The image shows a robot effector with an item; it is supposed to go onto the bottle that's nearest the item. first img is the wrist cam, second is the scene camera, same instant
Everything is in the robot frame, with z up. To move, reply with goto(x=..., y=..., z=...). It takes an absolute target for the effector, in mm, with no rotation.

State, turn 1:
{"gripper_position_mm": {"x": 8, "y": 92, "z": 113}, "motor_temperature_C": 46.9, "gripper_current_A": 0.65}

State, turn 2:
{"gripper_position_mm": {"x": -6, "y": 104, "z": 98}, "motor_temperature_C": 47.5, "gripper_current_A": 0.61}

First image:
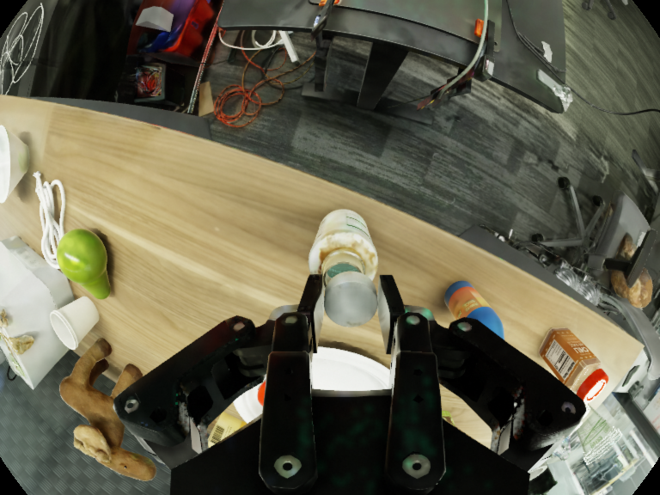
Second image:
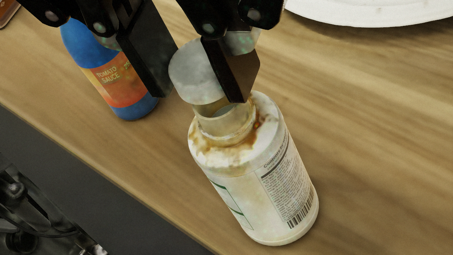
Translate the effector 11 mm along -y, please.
goto(x=-6, y=93, z=98)
